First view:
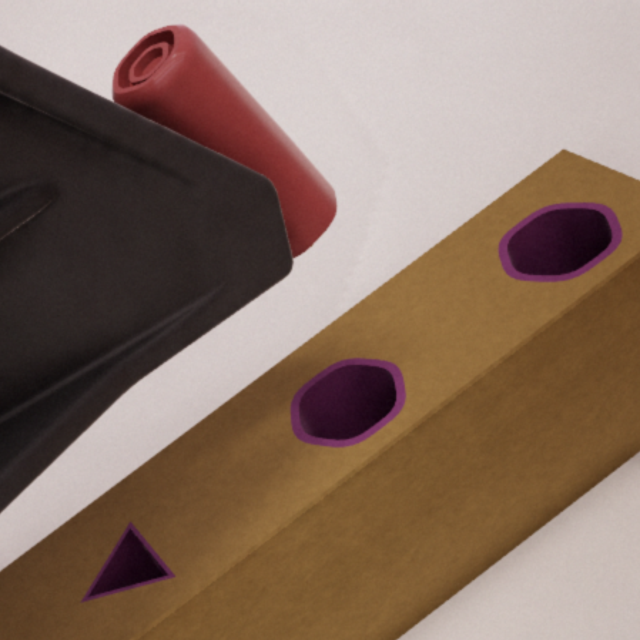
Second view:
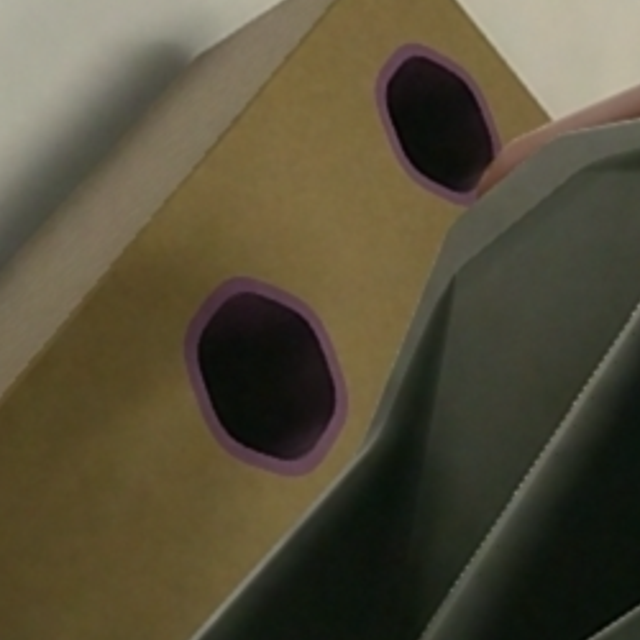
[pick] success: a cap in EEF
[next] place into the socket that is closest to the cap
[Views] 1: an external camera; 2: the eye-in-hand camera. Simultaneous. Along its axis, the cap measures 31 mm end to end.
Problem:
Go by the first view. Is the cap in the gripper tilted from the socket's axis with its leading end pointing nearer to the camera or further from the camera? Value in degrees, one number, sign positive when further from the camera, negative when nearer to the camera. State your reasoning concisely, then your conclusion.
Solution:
If it were straight, the cap would be seen about 56° from end-on
It's seen about 55° from end-on
Its back end leans 56 - 55 = 1° nearer to the camera, so its leading end points further from the camera
Final answer: +1
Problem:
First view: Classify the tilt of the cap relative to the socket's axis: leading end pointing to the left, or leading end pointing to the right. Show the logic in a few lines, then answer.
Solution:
Leading end at (296, 224)
30 mm back along its center line: (148, 62)
If it were straight, that would be at (202, 22)
The difference has a component of 65.6 px to the left
At about 9.06 px/mm, that's 65.6 / 9.06 = 7.2 mm
Its back end leans asin(7.2 / 30) = 14° that way, so its leading end points to the right
Final answer: Right
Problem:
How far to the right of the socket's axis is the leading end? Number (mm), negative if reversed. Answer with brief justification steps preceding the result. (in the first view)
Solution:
Leading end at (296, 224), socket at (346, 401)
Gap along the axis ≈ 29.2 mm
Pushed straight in, it lands at (370, 382)
Its miss has a component of 29.3 px to the right
Scale that way ≈ 7.34 px/mm
Offset = 29.3 / 7.34 = 4.0 mm
Final answer: +4.0
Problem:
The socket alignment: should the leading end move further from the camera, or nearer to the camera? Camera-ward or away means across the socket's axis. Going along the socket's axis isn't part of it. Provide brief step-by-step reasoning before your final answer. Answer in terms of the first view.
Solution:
The first view: leading end at (296, 224), socket at (346, 401)
The second view: leading end at (543, 220), socket at (269, 375)
Let g be the gap along the axis, d the offset away from the first view's camera, and s the offset to the right in the first view
s ≈ 4.0 mm
In the first view it looks 22.7 mm out along the axis: 0.75 g + 0.67 d - 0.01 s = 22.7
In the second view it looks -1.9 mm across the axis (down is positive): -1.0 d - 0.09 s = -1.9
Solving: g = 28.9 mm, d = 1.5 mm
Final answer: Nearer
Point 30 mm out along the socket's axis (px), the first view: (267, 239)
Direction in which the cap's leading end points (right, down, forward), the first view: [0.64, 0.53, 0.56]
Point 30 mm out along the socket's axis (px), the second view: (534, 252)
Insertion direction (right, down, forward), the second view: [-0.72, 0.36, 0.60]
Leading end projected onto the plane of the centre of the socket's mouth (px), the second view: (290, 340)
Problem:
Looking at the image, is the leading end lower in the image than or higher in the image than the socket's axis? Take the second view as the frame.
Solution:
Higher
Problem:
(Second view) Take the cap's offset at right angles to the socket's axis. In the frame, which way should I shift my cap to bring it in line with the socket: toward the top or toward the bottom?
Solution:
bottom
